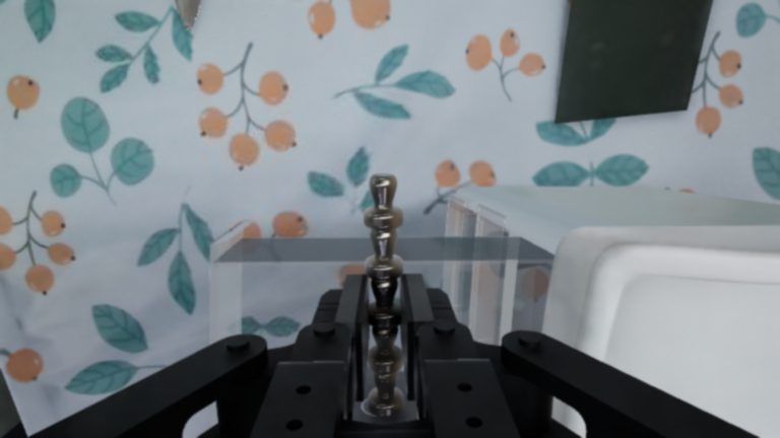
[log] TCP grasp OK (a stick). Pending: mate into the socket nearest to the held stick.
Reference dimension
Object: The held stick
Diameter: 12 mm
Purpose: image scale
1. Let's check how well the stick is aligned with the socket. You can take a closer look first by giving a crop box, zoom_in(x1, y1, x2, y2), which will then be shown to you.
zoom_in(320, 268, 490, 438)
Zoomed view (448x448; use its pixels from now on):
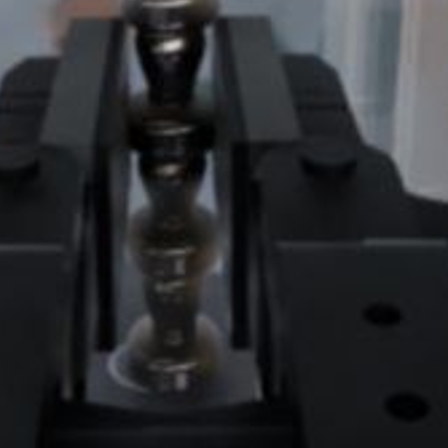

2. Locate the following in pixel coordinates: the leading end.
[174, 370]

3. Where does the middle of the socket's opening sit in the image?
[162, 362]

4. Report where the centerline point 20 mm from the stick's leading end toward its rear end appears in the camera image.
[172, 228]

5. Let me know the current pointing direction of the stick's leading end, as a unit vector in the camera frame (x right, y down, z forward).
[0.01, 0.97, 0.24]

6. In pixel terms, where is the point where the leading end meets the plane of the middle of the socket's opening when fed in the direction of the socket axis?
[174, 384]

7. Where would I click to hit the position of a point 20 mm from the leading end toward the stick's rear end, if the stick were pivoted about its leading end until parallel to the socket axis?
[173, 221]

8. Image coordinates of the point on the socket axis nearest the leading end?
[162, 349]

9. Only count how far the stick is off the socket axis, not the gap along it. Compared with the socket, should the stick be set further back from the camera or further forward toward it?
Further back

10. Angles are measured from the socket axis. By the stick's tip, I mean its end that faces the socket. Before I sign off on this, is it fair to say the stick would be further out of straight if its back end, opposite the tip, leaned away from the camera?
No

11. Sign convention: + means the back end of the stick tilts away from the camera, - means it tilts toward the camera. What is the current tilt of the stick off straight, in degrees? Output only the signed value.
-6
